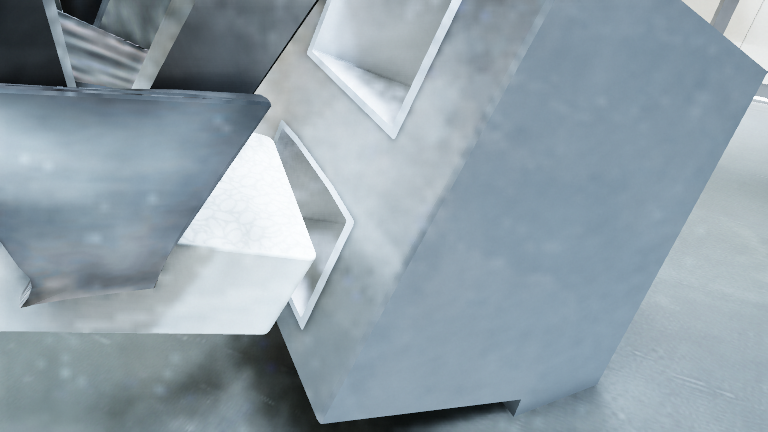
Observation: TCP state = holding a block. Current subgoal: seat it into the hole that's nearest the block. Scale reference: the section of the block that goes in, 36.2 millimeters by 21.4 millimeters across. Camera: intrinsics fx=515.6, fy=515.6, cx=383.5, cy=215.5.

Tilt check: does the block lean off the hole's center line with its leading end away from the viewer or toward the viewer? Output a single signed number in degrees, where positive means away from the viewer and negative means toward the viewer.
1
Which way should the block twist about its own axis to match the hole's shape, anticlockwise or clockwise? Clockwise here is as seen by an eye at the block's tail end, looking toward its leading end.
Anticlockwise
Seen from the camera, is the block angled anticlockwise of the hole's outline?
No
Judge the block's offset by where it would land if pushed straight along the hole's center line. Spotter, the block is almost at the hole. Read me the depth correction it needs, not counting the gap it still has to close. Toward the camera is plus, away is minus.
-1.8 mm
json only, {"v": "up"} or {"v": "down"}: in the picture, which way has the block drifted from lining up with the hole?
{"v": "down"}
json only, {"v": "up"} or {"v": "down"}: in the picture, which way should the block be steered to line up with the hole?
{"v": "up"}
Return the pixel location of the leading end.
[272, 229]
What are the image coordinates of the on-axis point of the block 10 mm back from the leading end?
[224, 223]
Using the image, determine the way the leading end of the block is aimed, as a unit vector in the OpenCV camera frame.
[0.79, 0.15, 0.60]
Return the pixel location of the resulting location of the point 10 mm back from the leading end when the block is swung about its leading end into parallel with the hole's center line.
[223, 223]
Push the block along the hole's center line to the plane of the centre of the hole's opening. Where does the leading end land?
[292, 232]
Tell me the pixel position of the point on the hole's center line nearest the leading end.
[271, 210]
